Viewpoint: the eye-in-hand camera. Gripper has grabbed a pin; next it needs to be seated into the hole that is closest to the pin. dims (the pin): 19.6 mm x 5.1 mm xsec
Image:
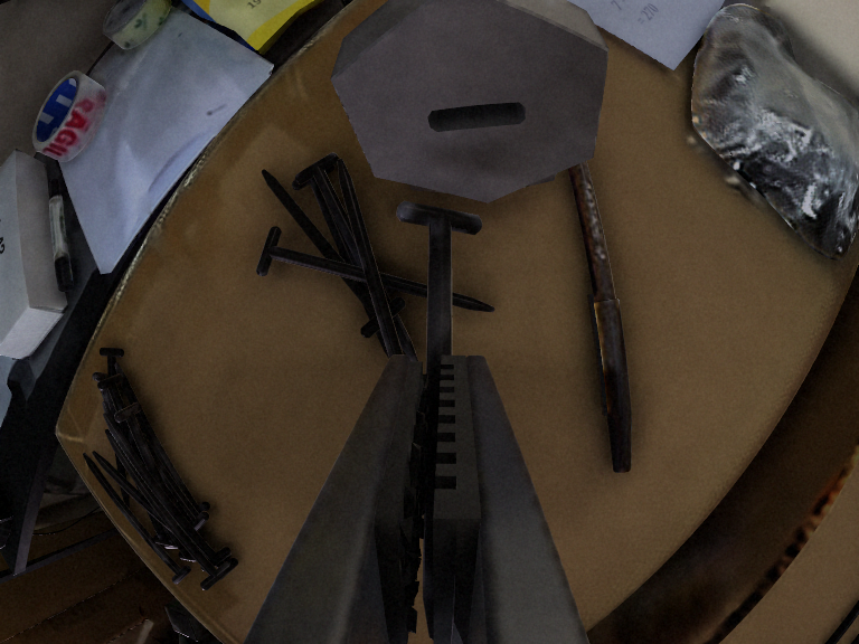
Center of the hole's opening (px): (476, 116)
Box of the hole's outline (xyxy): [427, 102, 525, 131]
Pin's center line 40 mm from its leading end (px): (438, 385)
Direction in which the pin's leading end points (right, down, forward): [0.02, -0.94, 0.35]
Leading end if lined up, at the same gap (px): (481, 161)
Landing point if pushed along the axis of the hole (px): (439, 165)
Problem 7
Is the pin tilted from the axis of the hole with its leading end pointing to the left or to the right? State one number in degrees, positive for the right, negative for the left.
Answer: 1
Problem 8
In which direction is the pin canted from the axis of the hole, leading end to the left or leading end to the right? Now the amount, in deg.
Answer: Right, 1°
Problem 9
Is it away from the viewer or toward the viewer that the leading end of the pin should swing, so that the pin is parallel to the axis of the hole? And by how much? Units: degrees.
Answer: Away, 2°
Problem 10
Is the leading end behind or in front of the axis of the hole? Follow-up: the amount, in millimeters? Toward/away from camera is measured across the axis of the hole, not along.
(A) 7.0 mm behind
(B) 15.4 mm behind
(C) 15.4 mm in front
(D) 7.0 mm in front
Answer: B
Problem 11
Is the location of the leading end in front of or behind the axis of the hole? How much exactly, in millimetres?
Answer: Behind, 15.4 mm
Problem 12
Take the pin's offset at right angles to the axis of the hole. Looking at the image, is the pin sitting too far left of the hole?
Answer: Yes
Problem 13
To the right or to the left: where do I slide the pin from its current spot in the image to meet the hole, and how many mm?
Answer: To the right, 9.1 mm
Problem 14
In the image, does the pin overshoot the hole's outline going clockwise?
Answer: Yes.
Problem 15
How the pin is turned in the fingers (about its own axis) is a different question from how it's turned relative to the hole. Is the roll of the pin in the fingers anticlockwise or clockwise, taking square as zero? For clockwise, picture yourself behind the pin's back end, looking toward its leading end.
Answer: Clockwise
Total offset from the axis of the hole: 17.9 mm
